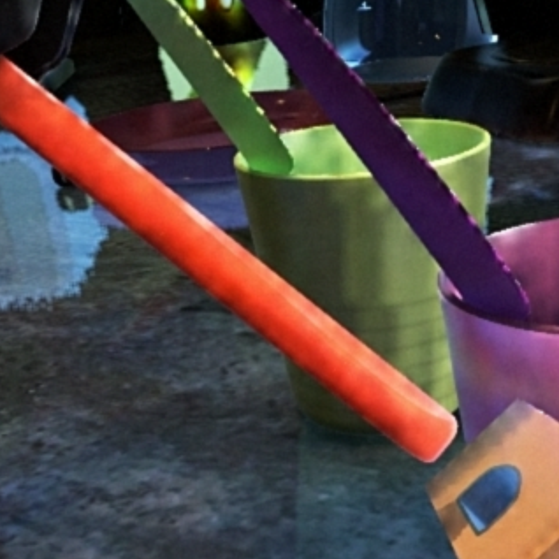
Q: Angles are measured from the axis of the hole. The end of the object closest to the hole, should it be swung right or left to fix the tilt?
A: It should be swung left.
